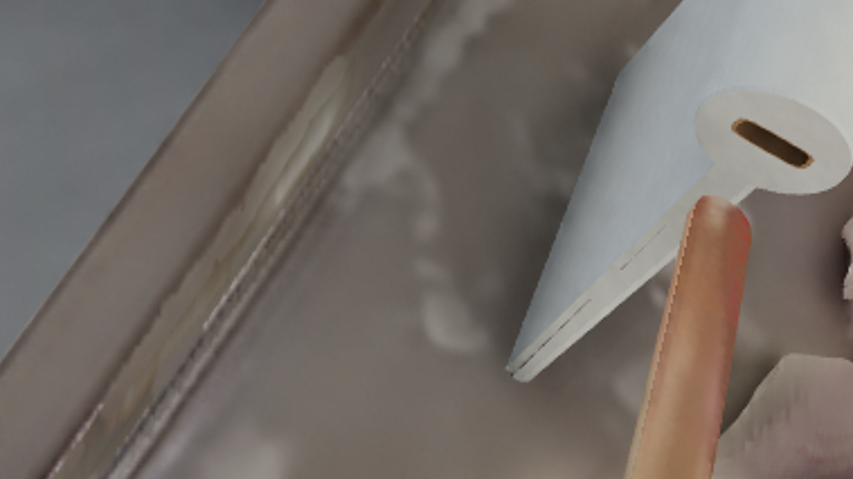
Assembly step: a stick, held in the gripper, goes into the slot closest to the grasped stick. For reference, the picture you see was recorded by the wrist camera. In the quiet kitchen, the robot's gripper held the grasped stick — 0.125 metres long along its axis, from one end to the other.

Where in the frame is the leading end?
(723, 208)
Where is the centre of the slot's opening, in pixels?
(772, 143)
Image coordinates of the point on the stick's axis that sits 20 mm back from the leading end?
(698, 333)
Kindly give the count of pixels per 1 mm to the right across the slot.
9.9
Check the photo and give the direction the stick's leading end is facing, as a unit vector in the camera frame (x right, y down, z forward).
[0.12, -0.61, 0.78]
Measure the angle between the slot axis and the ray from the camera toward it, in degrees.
55
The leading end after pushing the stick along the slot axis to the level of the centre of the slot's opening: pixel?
(743, 151)
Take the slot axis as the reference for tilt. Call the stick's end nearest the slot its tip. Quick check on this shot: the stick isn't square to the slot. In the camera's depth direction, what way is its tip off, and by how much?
Away from the camera, 20°
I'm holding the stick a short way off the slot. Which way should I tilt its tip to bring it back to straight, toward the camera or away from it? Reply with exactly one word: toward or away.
toward
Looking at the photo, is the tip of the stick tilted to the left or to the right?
To the left.
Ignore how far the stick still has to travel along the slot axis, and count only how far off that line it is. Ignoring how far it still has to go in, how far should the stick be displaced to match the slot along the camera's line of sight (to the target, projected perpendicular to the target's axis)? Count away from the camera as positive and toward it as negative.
-3 mm
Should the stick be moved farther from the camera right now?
No
